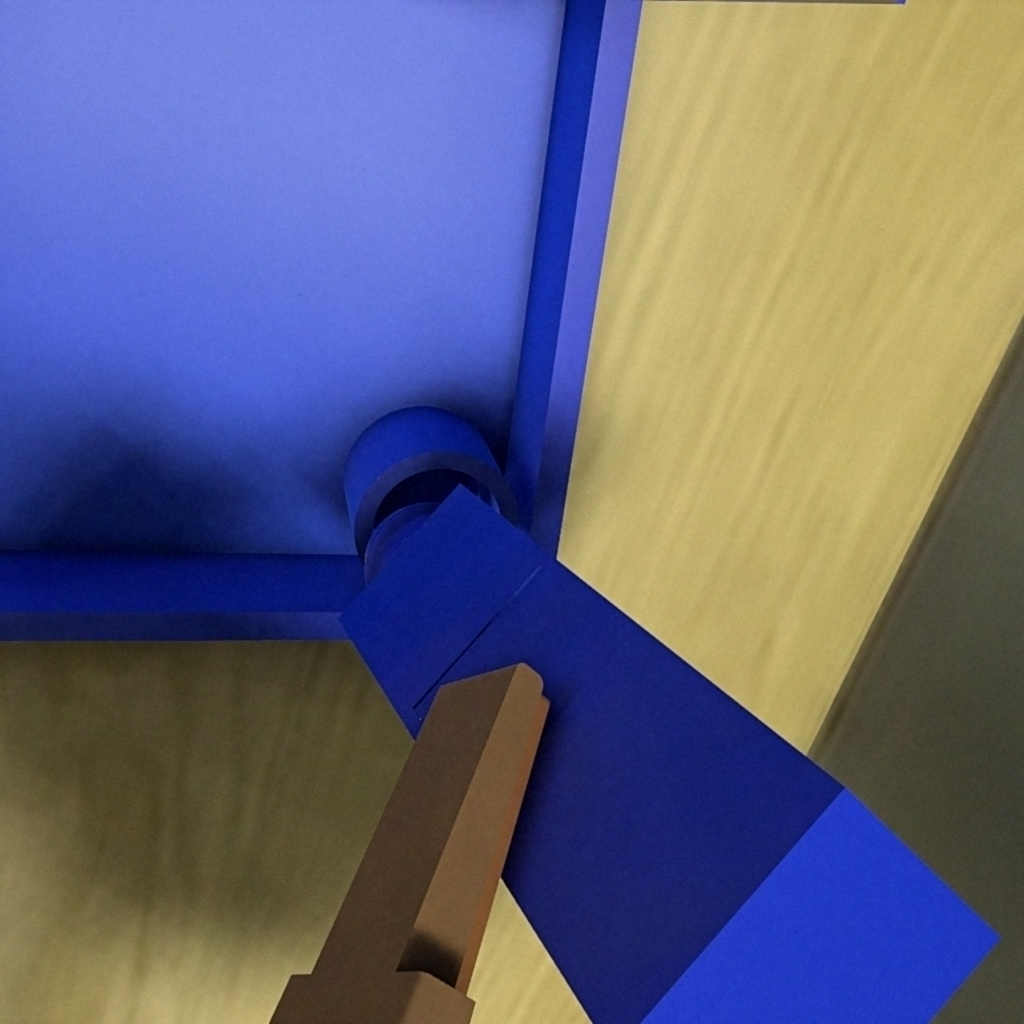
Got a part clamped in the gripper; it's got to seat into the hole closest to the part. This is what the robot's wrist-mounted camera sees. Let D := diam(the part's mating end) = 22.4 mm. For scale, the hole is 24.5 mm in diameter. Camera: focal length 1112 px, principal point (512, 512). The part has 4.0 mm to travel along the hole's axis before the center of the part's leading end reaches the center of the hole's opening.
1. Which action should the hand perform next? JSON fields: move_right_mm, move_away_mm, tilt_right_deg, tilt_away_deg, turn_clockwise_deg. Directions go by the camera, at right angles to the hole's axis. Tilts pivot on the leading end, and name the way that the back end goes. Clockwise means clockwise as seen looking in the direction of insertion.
{"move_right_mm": 5.2, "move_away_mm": -1.9, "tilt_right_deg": -11, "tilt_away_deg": 4, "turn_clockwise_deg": 0}

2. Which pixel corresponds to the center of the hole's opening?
(437, 528)

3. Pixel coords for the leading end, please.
(417, 555)

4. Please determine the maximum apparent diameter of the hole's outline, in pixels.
129 px

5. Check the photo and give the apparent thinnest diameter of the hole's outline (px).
113 px

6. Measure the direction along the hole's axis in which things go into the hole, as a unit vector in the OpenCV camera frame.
[-0.21, -0.41, 0.89]

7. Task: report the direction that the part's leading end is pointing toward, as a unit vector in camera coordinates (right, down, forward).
[-0.37, -0.28, 0.89]

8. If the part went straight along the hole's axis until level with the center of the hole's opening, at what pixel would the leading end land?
(414, 545)

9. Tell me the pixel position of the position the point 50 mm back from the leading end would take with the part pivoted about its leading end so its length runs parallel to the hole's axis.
(463, 706)
